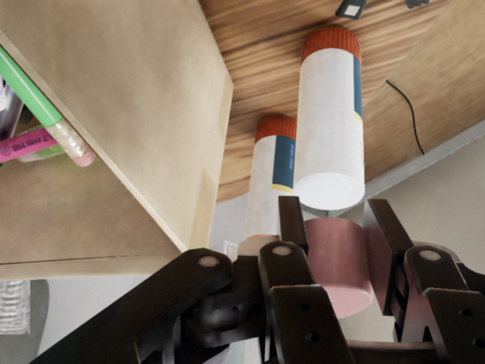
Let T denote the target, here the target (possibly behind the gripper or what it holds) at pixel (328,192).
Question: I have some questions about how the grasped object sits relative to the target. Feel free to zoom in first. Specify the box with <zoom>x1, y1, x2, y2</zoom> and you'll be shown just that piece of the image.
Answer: <zoom>220, 140, 410, 330</zoom>
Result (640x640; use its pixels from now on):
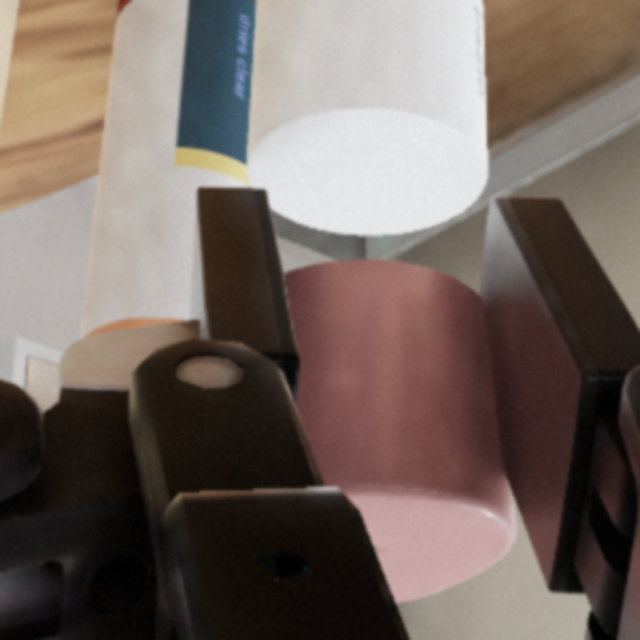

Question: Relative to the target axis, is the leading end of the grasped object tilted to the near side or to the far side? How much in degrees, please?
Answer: Far side, 4 degrees

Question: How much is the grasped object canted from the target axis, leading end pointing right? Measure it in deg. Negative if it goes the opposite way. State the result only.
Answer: -3

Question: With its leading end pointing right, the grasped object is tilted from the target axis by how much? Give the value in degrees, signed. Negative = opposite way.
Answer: -3

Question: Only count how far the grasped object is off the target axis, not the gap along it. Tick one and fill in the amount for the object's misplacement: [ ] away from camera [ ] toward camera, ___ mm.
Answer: Toward camera, 2.8 mm

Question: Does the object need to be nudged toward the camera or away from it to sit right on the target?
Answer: Away from it

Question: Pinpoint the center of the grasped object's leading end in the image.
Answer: x=360, y=331

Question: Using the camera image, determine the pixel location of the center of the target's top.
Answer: x=365, y=176

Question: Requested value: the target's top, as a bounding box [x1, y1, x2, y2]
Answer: [247, 108, 487, 236]

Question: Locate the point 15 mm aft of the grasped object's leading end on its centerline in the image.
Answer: x=364, y=461

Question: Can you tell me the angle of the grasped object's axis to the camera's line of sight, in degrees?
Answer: 59 degrees

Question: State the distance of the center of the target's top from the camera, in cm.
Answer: 19.4 cm

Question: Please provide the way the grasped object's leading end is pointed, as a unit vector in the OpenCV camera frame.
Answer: [0.07, -0.79, 0.61]

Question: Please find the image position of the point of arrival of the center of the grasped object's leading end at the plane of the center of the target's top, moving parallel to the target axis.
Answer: x=363, y=162

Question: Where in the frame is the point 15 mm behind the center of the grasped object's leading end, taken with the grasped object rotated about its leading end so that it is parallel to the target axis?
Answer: x=357, y=465

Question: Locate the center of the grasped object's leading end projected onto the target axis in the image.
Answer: x=362, y=343
